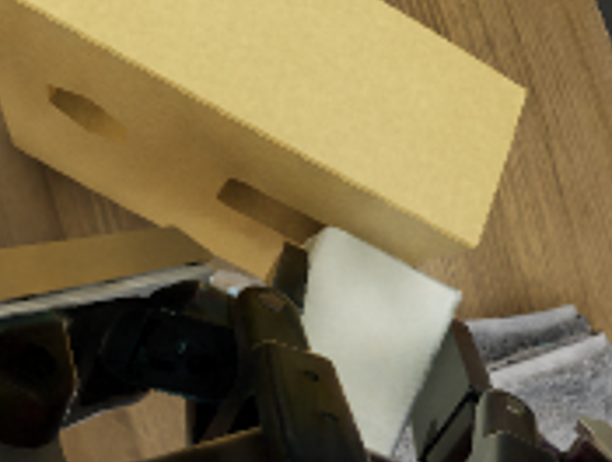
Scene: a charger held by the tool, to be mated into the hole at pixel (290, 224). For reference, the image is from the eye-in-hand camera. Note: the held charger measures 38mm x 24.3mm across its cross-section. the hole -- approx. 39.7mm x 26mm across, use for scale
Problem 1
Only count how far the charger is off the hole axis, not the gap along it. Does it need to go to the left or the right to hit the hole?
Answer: left
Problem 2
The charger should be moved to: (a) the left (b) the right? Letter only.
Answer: a
